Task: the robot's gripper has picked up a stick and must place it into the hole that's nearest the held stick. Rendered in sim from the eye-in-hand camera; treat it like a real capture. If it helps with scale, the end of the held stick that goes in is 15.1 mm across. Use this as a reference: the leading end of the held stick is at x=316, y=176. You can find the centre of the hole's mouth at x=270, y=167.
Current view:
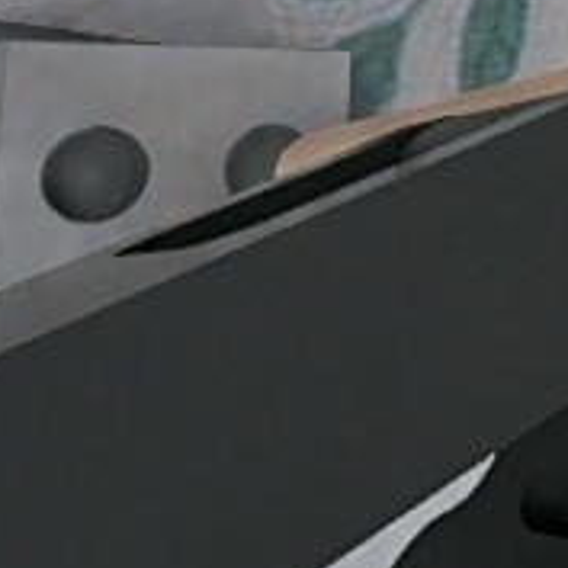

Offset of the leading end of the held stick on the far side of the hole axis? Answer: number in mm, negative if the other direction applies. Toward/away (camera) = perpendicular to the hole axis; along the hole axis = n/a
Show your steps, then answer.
Leading end at x=316, y=176, hole at x=270, y=167
Gap along the axis ≈ 15.3 mm
Pushed straight in, it lands at x=281, y=178
Its miss has a component of 11.2 px away from the camera
Scale that way ≈ 5.7 px/mm
Offset = 11.2 / 5.7 = 2.0 mm
So: 2.0
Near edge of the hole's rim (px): x=224, y=169
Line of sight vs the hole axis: 21°
